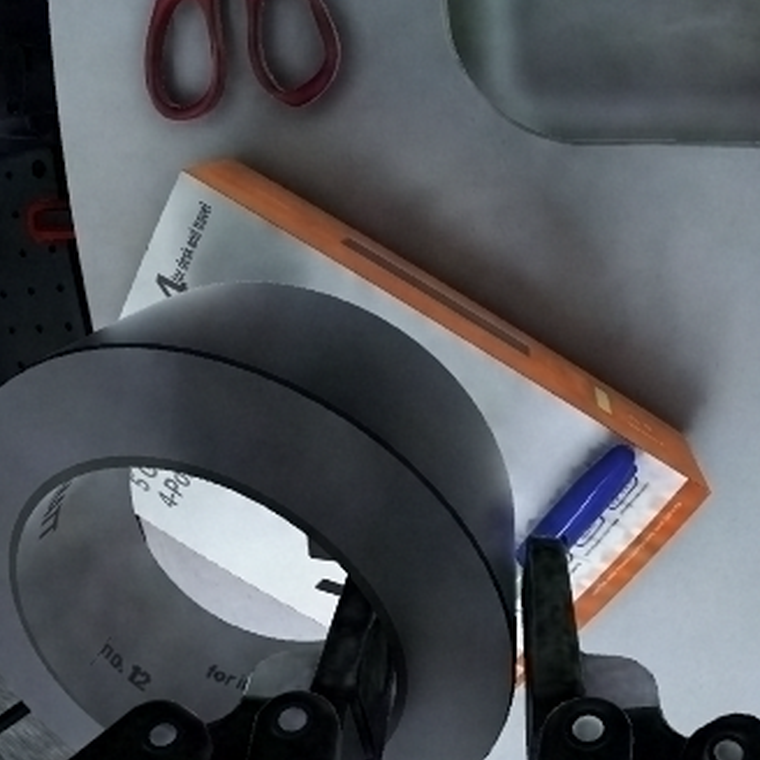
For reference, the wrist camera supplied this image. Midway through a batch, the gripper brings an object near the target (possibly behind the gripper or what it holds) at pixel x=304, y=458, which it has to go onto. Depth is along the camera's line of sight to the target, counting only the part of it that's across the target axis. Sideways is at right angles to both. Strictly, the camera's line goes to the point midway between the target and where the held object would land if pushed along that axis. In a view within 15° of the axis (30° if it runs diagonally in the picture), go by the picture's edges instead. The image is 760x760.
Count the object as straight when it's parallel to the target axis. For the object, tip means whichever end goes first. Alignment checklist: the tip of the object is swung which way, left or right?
right

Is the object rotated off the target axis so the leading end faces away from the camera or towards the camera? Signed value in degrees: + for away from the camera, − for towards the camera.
3

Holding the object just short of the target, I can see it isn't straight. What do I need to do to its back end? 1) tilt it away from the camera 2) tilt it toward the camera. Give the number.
1

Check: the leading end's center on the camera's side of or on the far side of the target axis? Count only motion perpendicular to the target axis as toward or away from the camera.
camera's side

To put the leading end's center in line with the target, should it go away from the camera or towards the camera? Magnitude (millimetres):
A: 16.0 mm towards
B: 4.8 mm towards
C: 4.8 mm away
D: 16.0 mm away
D

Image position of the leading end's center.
(269, 520)

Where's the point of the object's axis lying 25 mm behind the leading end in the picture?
(234, 578)

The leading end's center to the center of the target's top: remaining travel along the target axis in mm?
55.7 mm

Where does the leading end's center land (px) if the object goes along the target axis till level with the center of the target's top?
(323, 420)

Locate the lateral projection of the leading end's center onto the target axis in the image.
(249, 562)

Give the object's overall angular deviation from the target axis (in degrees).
4
